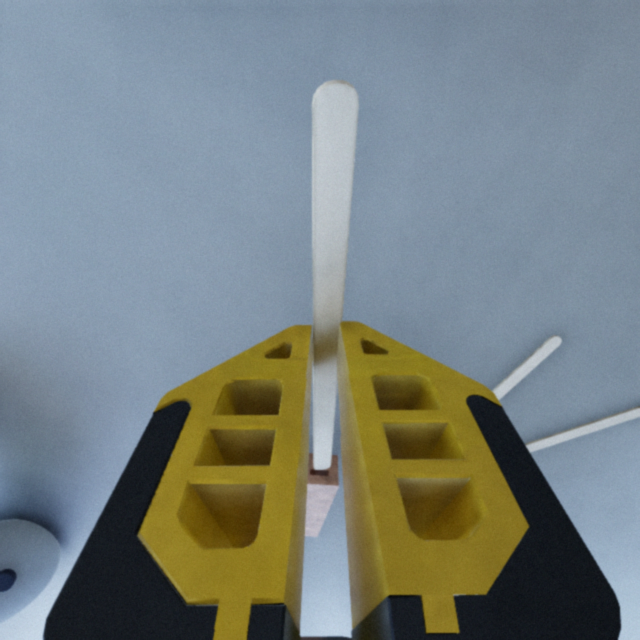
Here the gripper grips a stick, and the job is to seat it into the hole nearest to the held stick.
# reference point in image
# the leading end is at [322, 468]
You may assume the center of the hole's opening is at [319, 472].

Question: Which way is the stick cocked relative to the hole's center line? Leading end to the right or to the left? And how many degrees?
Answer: 6 deg right

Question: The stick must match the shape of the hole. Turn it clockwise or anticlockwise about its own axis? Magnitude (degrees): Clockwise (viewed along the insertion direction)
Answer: 9 deg clockwise

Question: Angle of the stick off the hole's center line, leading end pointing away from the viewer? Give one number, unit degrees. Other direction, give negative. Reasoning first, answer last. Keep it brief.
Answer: Leading end at [322, 468]
50 mm back along its center line: [324, 405]
If it were straight, that would be at [348, 391]
The difference has a component of 20.2 px toward the viewer
At about 2.75 px/mm, that's 20.2 / 2.75 = 7.3 mm
Its tail end leans asin(7.3 / 50) = 8° that way, so its leading end points away from the viewer
Answer: +8

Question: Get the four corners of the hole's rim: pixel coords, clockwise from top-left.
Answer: [310, 469], [329, 470], [329, 476], [310, 474]

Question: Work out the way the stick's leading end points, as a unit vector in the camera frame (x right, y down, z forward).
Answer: [-0.01, 0.63, 0.78]

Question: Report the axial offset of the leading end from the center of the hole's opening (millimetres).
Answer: 4.2

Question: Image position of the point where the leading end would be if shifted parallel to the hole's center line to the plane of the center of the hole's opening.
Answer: [320, 473]

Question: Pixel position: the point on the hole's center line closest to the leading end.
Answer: [321, 467]
